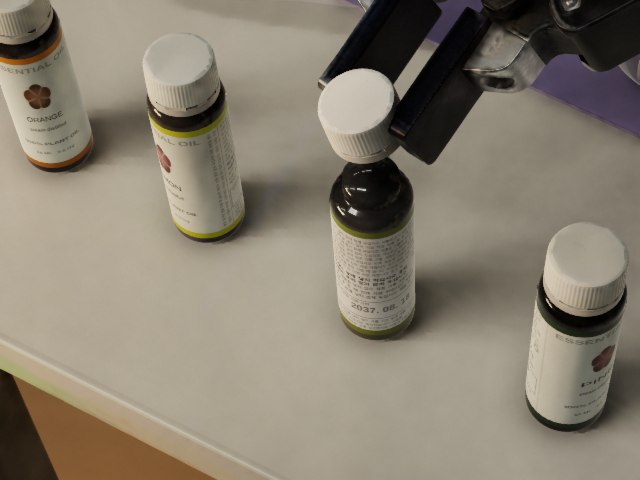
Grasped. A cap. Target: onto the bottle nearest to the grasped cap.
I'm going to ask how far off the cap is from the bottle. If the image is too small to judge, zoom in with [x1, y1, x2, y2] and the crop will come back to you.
[280, 80, 450, 250]
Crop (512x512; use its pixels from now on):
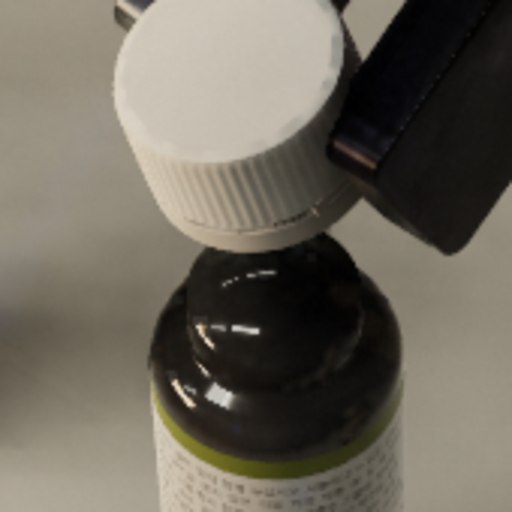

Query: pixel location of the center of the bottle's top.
[273, 289]

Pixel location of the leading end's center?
[267, 150]

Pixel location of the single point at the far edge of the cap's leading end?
[261, 51]

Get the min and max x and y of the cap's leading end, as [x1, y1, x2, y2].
[150, 49, 386, 253]

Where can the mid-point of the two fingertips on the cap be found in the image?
[282, 137]

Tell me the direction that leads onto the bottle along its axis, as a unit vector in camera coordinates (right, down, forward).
[0.05, 0.56, 0.82]

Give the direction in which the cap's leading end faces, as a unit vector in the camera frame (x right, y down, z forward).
[0.27, 0.49, 0.83]

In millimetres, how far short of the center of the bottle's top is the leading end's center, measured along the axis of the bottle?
20.9 mm

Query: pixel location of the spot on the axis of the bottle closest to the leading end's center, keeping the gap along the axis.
[267, 146]

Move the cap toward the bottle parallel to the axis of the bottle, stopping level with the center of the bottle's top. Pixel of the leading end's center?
[274, 293]

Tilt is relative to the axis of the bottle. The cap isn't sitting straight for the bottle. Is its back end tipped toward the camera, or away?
Toward

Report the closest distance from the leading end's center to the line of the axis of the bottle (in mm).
0.4
